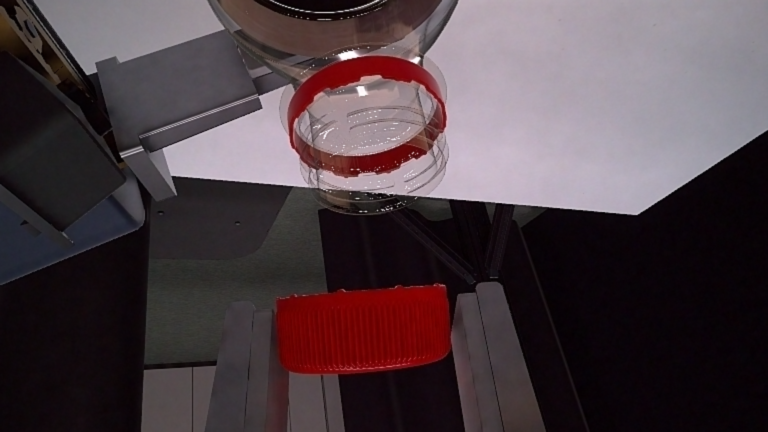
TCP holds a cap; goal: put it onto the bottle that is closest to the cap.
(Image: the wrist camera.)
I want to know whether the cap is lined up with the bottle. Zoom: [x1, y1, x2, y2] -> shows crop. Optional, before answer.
[200, 110, 520, 430]
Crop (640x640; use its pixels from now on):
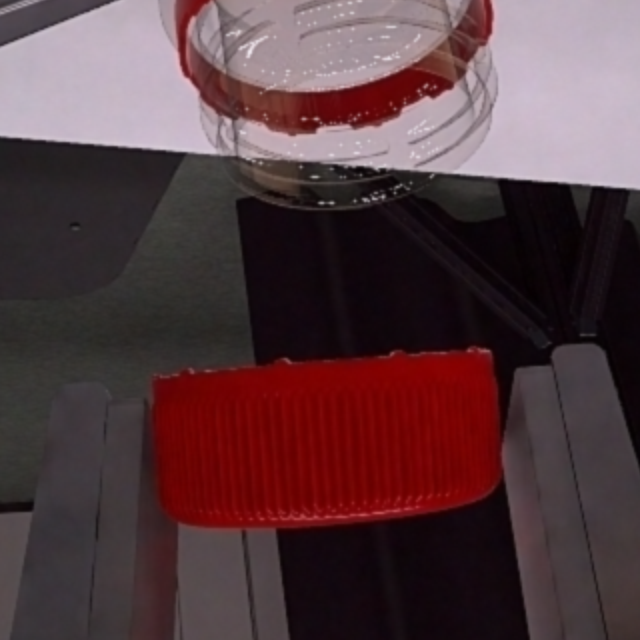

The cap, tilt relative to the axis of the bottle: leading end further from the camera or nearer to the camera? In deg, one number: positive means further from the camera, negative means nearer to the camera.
-19

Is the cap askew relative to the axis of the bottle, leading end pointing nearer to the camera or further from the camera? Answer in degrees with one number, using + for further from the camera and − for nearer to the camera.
-19

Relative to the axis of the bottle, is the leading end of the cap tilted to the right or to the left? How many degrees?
right, 5°

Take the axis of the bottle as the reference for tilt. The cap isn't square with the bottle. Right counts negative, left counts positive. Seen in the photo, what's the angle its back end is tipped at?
5°

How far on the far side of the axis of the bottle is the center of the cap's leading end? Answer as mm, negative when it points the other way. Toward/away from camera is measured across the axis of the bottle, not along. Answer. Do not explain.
+7.4
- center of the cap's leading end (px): (322, 360)
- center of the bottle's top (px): (356, 142)
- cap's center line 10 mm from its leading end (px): (331, 476)
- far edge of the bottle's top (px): (364, 208)
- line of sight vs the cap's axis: 88°
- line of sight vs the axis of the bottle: 58°
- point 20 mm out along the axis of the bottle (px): (396, 347)
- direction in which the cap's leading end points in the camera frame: [-0.08, -0.98, 0.16]
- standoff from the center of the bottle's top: 17.2 mm
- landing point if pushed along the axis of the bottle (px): (296, 194)
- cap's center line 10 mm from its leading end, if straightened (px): (340, 471)
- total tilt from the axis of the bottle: 20°
